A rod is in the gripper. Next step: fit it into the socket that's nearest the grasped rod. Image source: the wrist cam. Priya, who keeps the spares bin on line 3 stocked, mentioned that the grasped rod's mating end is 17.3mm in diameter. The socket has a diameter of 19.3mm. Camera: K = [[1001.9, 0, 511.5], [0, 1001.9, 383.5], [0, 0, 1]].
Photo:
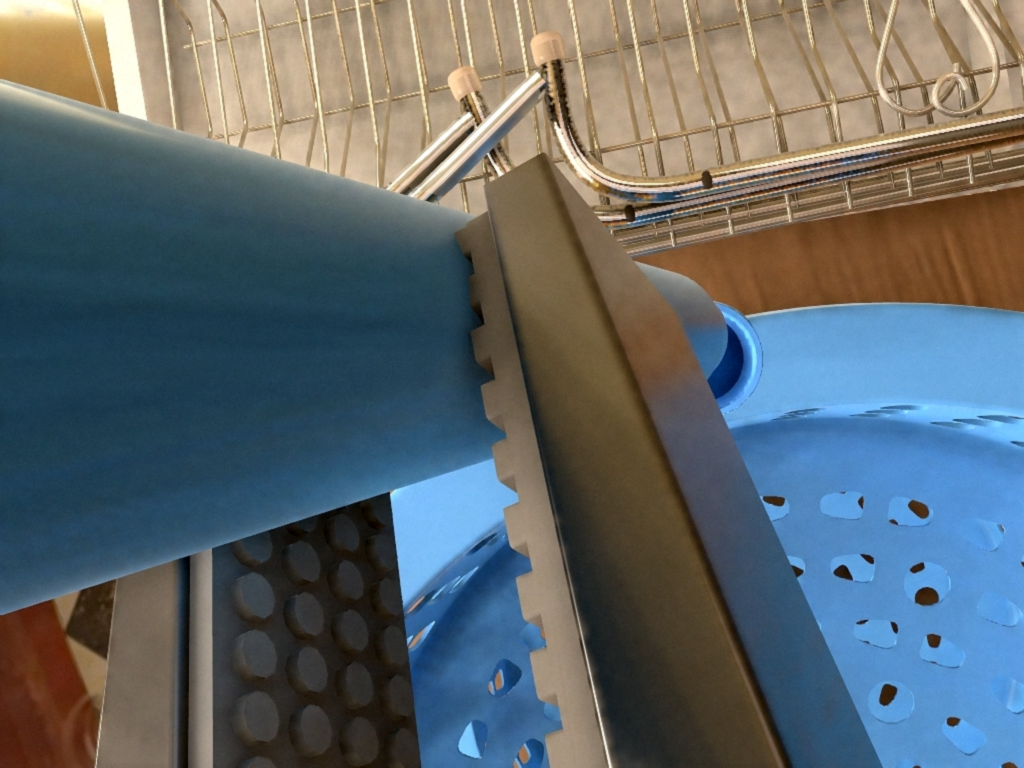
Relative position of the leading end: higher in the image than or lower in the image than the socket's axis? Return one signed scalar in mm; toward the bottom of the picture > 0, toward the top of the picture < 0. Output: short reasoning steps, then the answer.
Leading end at (679, 336), socket at (703, 360)
Gap along the axis ≈ 16.7 mm
Pushed straight in, it lands at (677, 337)
Its miss has a component of 22.5 px toward the top of the picture
Scale that way ≈ 5.18 px/mm
Offset = 22.5 / 5.18 = 4.3 mm
Answer: -4.3

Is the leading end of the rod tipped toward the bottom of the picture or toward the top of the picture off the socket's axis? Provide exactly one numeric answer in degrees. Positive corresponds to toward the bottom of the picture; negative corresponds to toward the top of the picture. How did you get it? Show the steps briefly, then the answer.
Leading end at (679, 336)
50 mm back along its center line: (603, 337)
If it were straight, that would be at (686, 331)
The difference has a component of 5.5 px toward the bottom of the picture
At about 7.75 px/mm, that's 5.5 / 7.75 = 0.7 mm
Its tail end leans asin(0.7 / 50) = 1° that way, so its leading end points toward the top of the picture
Answer: -1

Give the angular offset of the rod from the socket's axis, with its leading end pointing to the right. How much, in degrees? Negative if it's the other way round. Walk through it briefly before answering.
Leading end at (679, 336)
50 mm back along its center line: (603, 337)
If it were straight, that would be at (686, 331)
The difference has a component of 83.8 px to the left
At about 7.81 px/mm, that's 83.8 / 7.81 = 10.7 mm
Its tail end leans asin(10.7 / 50) = 12° that way, so its leading end points to the right
Answer: 12

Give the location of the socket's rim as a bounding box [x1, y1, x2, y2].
[652, 309, 755, 410]

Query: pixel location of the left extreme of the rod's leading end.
(631, 336)

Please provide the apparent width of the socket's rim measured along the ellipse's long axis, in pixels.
103

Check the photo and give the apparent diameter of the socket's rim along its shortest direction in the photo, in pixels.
100

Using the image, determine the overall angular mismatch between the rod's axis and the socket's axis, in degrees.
12
